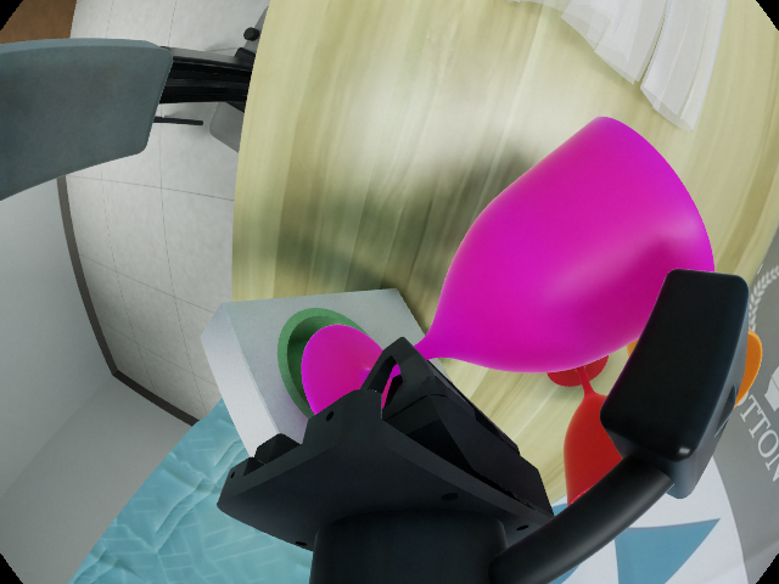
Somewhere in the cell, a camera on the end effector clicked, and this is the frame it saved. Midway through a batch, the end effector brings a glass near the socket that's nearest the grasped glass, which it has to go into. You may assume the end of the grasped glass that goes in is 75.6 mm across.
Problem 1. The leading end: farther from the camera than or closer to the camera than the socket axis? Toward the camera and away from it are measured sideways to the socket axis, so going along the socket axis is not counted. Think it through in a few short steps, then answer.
Leading end at [357, 385], socket at [342, 369]
Gap along the axis ≈ 17.7 mm
Pushed straight in, it lands at [339, 397]
Its miss has a component of 17.8 px closer to the camera
Scale that way ≈ 1.13 px/mm
Offset = 17.8 / 1.13 = 15.8 mm
=> closer

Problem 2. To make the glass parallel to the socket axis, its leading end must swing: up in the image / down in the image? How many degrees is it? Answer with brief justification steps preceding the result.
Leading end at [357, 385]
50 mm back along its center line: [427, 349]
If it were straight, that would be at [424, 344]
The difference has a component of 5.6 px down in the image
At about 2.09 px/mm, that's 5.6 / 2.09 = 2.7 mm
Its rear end leans asin(2.7 / 50) = 3° that way, so its leading end points up in the image
=> 3° down
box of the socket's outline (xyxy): [287, 315, 388, 429]
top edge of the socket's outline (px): [309, 317]
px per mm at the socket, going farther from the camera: 1.1
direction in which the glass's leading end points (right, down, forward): [-0.71, 0.51, 0.48]
